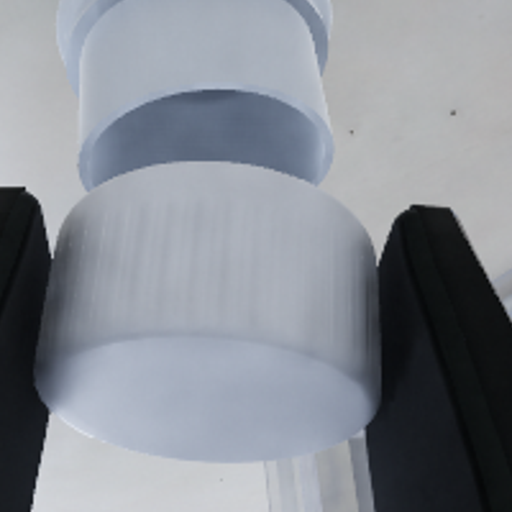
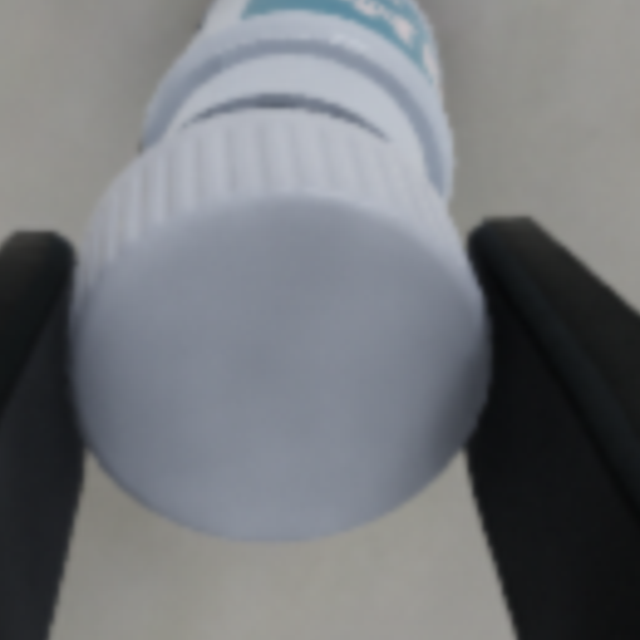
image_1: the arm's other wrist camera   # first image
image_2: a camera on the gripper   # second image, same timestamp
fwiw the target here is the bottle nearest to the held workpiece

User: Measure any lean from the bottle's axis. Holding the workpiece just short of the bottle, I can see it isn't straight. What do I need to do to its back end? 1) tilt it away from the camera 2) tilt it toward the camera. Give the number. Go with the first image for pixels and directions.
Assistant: 1

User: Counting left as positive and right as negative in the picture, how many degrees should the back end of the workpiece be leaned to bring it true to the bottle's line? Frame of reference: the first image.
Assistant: -8°

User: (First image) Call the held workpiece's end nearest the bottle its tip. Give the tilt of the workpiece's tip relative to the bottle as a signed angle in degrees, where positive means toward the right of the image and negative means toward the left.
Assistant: +8°
